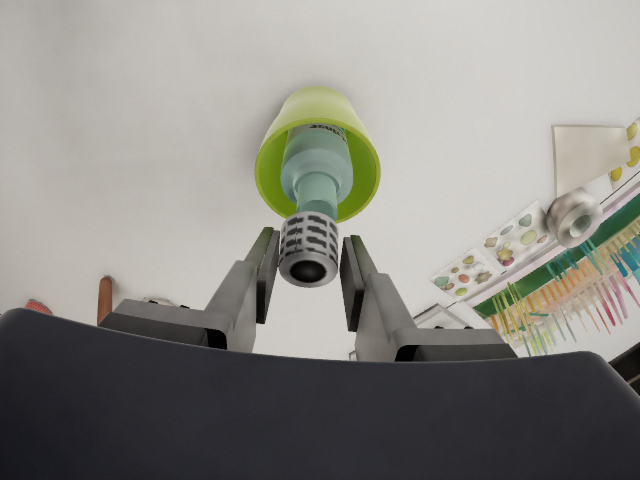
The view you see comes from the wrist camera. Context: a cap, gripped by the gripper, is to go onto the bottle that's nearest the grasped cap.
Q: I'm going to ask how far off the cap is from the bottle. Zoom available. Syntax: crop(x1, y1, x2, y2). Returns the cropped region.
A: crop(280, 150, 410, 280)
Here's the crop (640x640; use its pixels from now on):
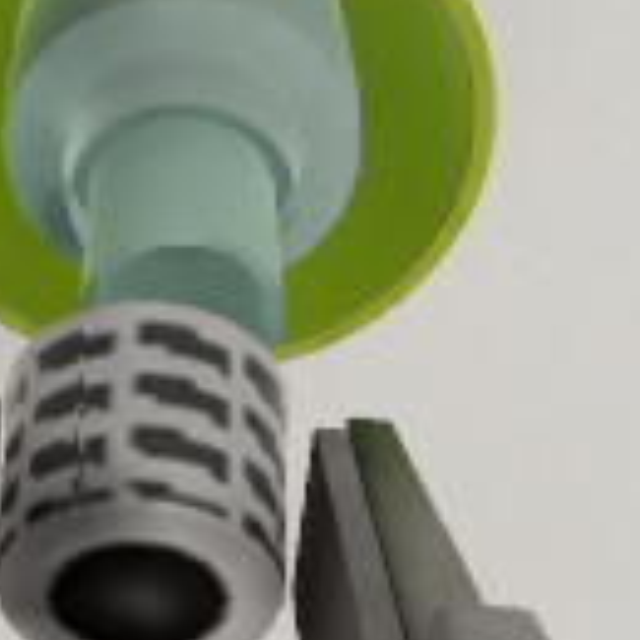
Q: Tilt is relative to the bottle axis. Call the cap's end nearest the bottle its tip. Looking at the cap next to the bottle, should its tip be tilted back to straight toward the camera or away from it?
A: Its tip should be tilted back away from the camera.
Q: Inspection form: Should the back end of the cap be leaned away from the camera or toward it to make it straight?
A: The back end should be leaned 5° toward the camera.
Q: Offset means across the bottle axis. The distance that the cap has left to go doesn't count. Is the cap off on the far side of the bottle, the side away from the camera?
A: Yes
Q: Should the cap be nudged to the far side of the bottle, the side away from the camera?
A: No
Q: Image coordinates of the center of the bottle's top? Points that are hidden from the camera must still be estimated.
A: [182, 317]
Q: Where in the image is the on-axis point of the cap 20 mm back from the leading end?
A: [139, 571]
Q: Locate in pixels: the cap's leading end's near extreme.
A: [147, 301]
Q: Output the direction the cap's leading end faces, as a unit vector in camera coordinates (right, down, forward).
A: [0.02, -0.72, 0.69]
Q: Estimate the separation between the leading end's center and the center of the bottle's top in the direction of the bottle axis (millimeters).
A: 8 mm
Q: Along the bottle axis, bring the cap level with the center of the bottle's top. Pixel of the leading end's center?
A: [148, 354]
